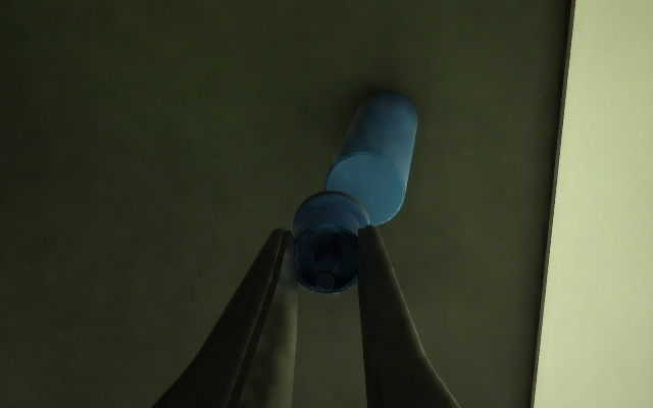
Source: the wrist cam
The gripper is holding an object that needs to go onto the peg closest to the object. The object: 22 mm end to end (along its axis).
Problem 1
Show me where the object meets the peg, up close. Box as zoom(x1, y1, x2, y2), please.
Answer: zoom(220, 150, 410, 340)
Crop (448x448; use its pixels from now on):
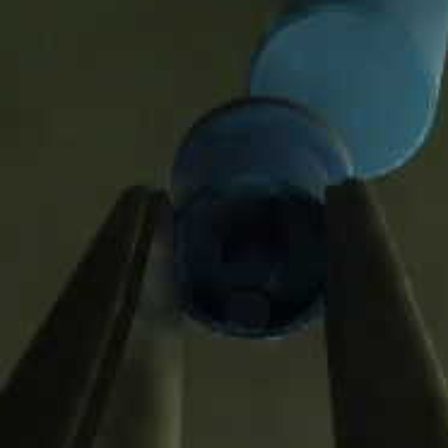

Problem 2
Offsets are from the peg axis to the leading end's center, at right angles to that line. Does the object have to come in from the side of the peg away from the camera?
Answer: Yes

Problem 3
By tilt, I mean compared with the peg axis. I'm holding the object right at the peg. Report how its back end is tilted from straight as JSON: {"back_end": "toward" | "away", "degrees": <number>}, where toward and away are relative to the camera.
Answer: {"back_end": "toward", "degrees": 4}

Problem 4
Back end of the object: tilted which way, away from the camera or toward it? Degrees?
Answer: Toward the camera, 4°

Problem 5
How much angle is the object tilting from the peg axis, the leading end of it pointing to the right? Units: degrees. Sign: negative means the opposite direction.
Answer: -6

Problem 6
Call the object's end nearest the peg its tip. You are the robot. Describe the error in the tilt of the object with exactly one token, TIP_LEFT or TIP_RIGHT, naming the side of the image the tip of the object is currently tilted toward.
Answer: TIP_LEFT

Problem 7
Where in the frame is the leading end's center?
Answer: (262, 178)

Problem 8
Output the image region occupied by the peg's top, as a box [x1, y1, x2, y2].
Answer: [244, 6, 435, 183]

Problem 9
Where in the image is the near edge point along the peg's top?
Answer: (370, 11)

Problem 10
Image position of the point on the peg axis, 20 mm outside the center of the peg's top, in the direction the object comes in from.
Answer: (306, 202)

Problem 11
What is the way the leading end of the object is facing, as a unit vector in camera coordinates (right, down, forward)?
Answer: [0.05, -0.37, 0.93]

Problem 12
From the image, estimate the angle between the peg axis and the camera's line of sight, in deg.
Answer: 23 degrees

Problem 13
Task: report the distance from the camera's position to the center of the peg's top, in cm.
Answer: 13.5 cm

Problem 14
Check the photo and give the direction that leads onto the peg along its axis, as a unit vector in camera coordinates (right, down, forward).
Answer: [0.17, -0.40, 0.90]

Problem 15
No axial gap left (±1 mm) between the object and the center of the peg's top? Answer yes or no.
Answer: No

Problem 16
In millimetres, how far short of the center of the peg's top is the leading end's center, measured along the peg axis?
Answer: 8.9 mm

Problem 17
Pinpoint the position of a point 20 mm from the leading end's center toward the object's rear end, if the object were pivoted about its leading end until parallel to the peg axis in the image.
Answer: (214, 302)

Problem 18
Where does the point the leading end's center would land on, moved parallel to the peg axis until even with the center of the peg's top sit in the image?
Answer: (279, 133)
